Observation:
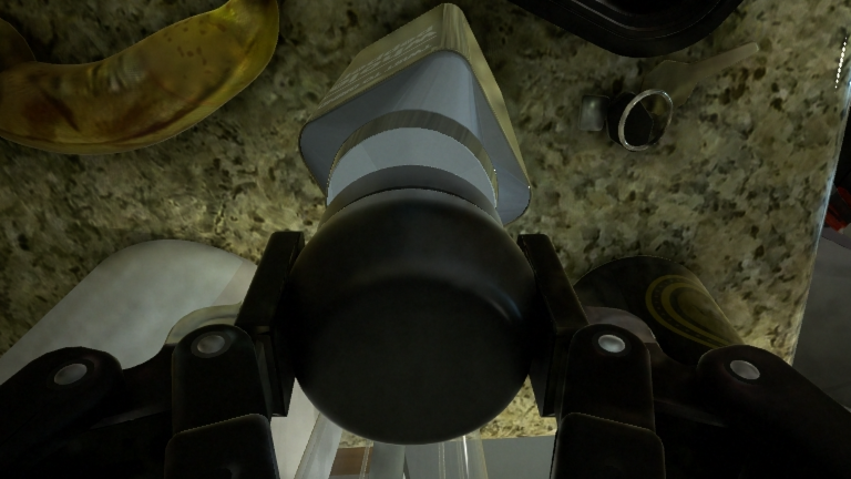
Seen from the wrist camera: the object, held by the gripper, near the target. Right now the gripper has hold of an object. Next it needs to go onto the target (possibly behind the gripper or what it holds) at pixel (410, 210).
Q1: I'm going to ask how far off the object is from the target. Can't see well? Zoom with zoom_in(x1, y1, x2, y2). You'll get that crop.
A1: zoom_in(230, 59, 650, 479)
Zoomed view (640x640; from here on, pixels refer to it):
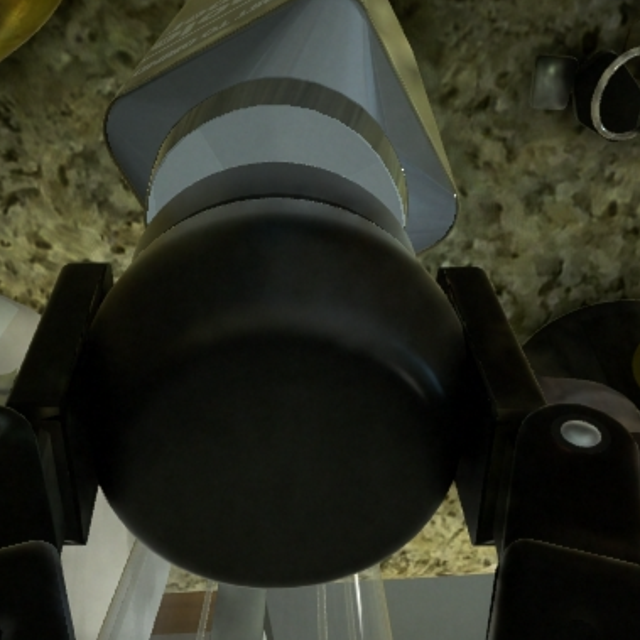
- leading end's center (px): [274, 295]
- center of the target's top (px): [274, 231]
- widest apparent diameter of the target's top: 265 px
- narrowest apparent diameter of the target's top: 237 px
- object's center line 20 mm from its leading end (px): [276, 366]
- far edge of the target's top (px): [260, 342]
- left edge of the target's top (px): [142, 214]
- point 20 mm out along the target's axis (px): [265, 293]
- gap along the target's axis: 2.5 mm
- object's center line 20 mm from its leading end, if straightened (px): [266, 365]
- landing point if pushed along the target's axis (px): [275, 288]

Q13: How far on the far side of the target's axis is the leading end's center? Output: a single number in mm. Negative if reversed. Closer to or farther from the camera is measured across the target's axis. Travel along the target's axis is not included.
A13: 10.2

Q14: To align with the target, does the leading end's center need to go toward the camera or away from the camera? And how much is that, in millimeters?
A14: toward, 10.2 mm
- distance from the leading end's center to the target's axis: 10.3 mm
